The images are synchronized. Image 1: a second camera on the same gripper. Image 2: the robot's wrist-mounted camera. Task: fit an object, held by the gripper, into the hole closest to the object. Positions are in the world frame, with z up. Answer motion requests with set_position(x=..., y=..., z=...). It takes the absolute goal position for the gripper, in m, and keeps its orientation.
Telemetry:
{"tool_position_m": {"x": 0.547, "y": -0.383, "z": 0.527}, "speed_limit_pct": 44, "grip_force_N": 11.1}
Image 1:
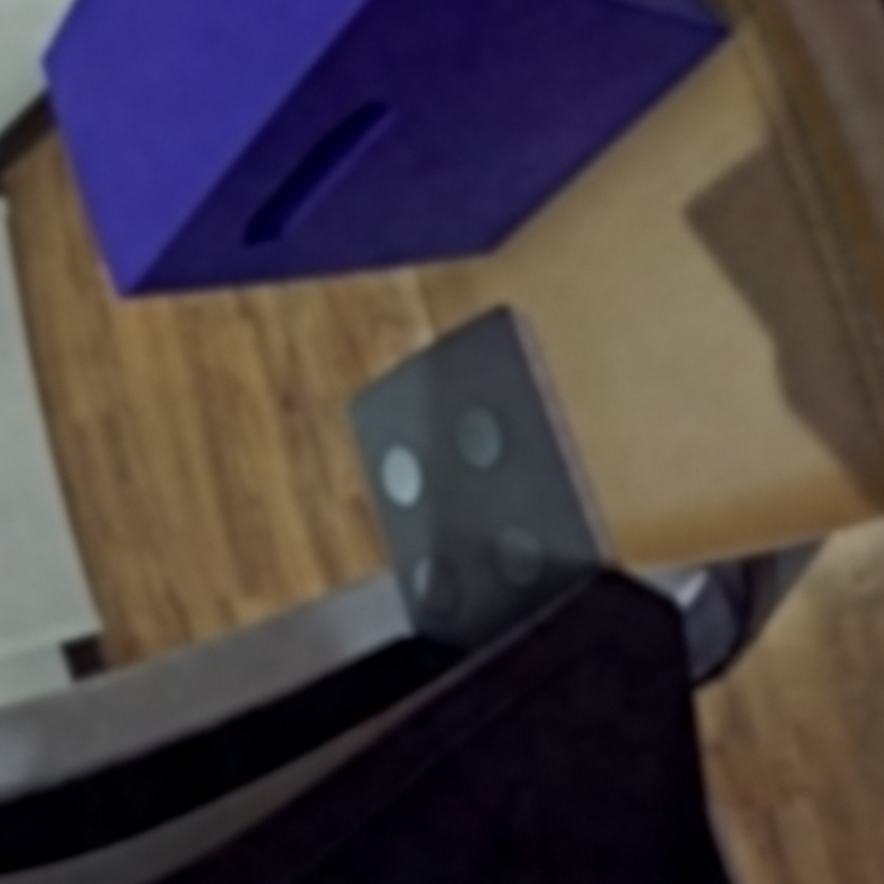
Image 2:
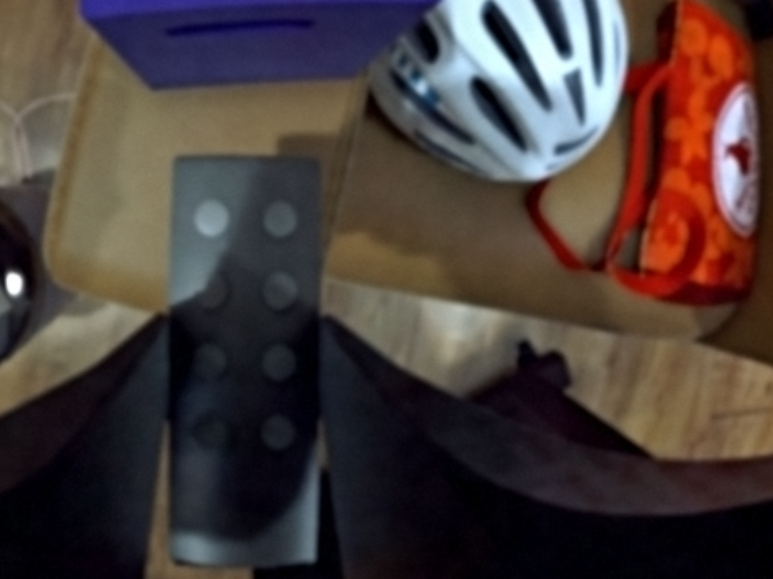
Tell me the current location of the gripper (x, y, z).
{"x": 0.547, "y": -0.383, "z": 0.527}
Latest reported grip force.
11.1 N
